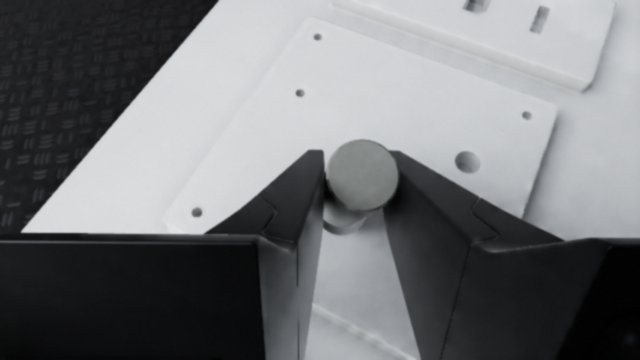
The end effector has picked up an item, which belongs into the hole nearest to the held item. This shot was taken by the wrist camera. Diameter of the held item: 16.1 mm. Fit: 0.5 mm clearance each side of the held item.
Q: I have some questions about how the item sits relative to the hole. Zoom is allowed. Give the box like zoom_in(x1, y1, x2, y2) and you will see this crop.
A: zoom_in(210, 70, 470, 330)
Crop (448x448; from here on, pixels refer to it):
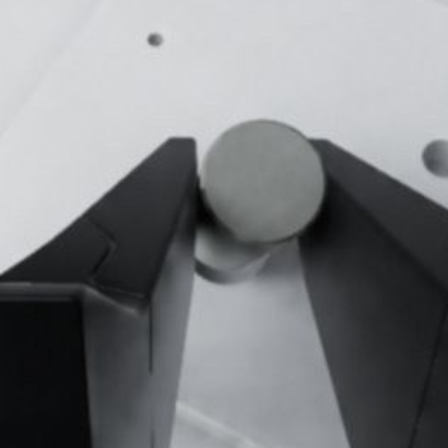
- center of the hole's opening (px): (226, 243)
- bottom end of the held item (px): (226, 229)
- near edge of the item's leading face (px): (223, 270)
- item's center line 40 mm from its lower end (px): (254, 193)
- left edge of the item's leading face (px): (184, 227)
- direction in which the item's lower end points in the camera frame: [-0.05, 0.18, 0.98]
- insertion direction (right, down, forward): [0.04, 0.42, 0.90]

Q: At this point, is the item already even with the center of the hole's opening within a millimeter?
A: no
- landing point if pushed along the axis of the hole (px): (225, 240)

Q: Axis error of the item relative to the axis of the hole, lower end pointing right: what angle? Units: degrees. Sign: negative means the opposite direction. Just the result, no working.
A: -5

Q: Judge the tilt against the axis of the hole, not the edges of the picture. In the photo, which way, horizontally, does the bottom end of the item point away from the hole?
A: Left

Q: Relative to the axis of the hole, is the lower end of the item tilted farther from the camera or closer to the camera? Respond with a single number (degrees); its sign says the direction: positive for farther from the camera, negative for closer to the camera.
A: 15

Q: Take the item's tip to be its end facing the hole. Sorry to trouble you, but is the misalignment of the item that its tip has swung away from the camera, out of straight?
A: Yes

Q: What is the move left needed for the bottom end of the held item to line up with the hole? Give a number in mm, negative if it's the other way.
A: -0.2
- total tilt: 16°
